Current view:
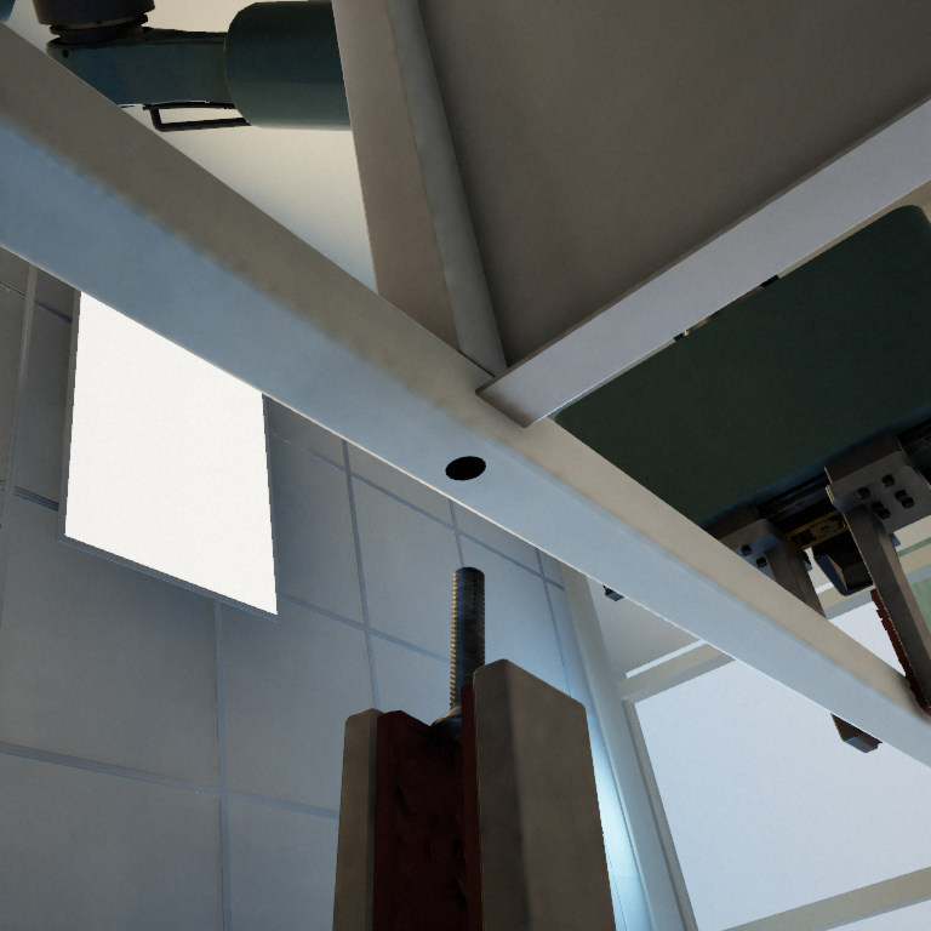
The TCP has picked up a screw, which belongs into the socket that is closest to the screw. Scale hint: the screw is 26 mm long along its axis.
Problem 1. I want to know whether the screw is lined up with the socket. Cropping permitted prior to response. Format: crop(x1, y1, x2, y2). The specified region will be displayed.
crop(290, 370, 640, 720)
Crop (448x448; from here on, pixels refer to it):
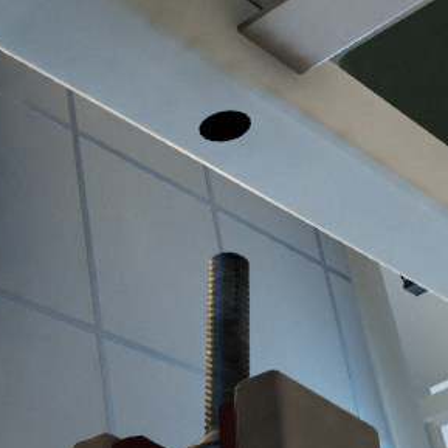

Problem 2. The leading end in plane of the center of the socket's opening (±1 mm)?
no
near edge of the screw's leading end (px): (226, 248)

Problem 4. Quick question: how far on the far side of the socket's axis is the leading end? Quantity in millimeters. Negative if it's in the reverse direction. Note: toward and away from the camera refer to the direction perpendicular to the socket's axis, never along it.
+2

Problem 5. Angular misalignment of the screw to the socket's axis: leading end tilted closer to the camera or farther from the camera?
farther

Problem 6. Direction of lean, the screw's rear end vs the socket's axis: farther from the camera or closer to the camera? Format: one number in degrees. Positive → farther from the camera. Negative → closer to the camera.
-5
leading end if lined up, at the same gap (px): (249, 249)
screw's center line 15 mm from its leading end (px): (227, 376)
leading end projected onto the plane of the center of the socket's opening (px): (205, 137)
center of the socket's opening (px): (225, 126)
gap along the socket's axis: 17 mm
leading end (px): (228, 260)
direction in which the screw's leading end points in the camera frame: [0.01, -0.76, 0.65]

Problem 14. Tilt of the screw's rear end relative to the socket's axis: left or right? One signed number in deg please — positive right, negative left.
-9

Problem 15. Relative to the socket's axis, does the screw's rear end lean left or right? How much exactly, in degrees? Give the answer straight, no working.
left, 9 deg
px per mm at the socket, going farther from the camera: 4.8
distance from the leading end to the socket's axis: 3 mm
